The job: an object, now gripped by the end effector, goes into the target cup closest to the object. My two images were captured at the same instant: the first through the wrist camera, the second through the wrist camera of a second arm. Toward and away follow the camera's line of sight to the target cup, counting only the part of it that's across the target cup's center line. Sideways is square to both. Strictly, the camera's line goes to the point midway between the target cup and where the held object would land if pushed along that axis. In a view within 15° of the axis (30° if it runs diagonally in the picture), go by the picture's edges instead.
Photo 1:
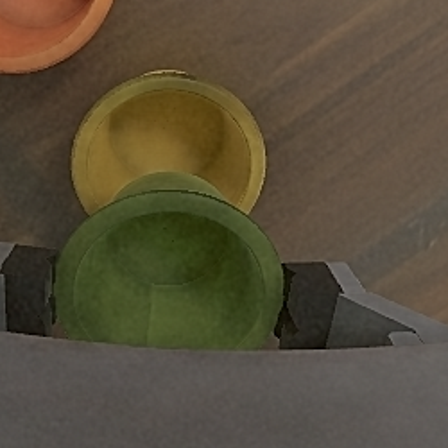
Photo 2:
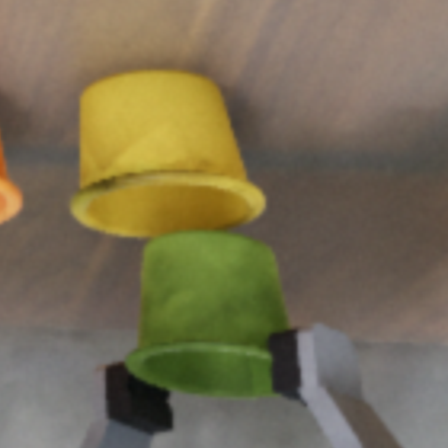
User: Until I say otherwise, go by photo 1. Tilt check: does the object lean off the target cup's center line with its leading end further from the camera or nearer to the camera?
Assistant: further
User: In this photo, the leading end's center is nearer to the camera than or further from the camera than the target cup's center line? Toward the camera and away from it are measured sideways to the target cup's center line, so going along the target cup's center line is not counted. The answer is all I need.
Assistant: further
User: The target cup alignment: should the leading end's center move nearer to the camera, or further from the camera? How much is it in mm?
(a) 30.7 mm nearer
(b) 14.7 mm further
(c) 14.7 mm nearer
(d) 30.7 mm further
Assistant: c
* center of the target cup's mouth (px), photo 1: (168, 170)
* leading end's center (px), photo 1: (168, 232)
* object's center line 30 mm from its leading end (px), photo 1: (169, 284)
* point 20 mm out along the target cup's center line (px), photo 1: (170, 201)
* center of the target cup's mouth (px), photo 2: (166, 210)
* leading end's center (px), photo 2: (207, 250)
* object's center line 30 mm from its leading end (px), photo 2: (215, 348)
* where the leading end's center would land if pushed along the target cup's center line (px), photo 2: (202, 220)
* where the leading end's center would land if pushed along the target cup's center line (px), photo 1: (168, 217)
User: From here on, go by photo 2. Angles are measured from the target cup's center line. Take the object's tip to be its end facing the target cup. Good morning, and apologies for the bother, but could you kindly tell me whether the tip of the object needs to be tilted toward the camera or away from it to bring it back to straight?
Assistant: Toward
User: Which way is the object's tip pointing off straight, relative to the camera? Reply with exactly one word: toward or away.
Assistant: away
